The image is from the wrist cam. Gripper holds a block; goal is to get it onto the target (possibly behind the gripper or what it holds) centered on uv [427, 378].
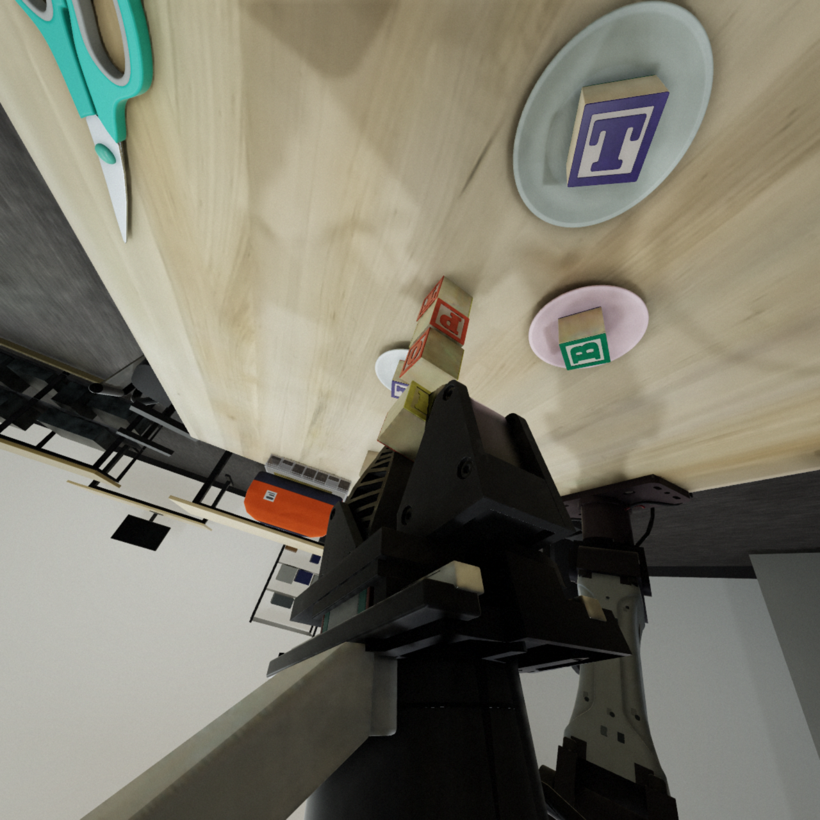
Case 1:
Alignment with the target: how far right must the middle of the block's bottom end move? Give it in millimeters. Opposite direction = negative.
0

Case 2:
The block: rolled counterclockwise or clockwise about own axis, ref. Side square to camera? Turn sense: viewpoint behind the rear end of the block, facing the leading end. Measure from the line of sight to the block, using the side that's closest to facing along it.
clockwise

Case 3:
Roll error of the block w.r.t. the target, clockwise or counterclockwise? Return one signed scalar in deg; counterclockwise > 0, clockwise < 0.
2

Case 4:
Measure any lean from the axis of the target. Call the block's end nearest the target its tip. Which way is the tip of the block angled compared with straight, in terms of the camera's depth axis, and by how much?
Away from the camera, 21°

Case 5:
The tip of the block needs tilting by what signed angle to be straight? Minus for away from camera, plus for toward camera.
+21°

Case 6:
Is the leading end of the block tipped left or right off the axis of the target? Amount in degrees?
left, 1 degree

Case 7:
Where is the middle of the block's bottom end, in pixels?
[418, 408]

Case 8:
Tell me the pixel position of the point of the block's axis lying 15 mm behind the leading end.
[415, 422]

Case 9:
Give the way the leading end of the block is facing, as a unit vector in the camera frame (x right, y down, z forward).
[0.16, -0.56, 0.81]

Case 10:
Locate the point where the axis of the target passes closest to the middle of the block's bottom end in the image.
[419, 408]

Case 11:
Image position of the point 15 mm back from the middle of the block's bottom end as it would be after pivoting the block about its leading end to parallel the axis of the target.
[413, 428]

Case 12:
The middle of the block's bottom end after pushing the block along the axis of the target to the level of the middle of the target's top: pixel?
[427, 378]
